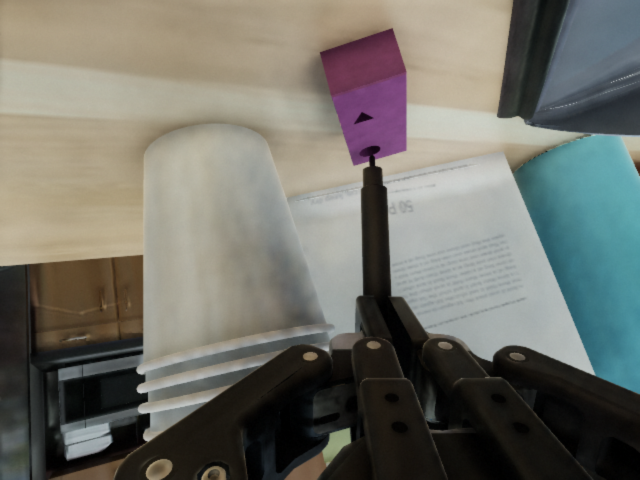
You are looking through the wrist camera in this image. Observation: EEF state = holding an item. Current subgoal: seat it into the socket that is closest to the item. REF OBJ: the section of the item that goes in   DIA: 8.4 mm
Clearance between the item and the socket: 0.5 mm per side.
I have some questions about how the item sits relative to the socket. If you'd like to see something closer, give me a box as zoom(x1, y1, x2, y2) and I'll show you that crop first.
zoom(330, 110, 430, 210)
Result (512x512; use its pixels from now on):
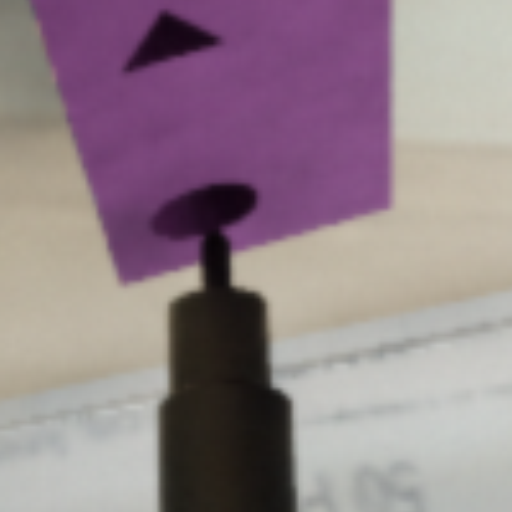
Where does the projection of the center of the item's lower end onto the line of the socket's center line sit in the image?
[212, 242]
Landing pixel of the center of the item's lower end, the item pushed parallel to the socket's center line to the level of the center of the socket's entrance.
[206, 200]
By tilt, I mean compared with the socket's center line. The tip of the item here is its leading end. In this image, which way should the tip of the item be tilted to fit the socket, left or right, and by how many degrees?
Left, 12.2 degrees
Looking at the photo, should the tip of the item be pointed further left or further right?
It should be pointed further left.
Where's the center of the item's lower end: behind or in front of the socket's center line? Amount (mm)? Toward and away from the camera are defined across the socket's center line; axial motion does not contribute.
2 mm in front
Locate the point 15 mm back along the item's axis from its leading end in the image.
[220, 398]
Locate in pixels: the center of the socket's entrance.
[204, 211]
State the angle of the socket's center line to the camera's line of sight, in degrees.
65.4
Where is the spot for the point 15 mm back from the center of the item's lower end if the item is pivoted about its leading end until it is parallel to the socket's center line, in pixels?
[259, 393]
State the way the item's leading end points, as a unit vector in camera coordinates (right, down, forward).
[0.00, -0.97, 0.25]
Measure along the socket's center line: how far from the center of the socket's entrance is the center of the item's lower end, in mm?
3 mm
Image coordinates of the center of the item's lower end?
[214, 231]
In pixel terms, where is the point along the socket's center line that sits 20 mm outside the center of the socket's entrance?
[263, 425]
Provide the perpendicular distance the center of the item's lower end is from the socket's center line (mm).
2
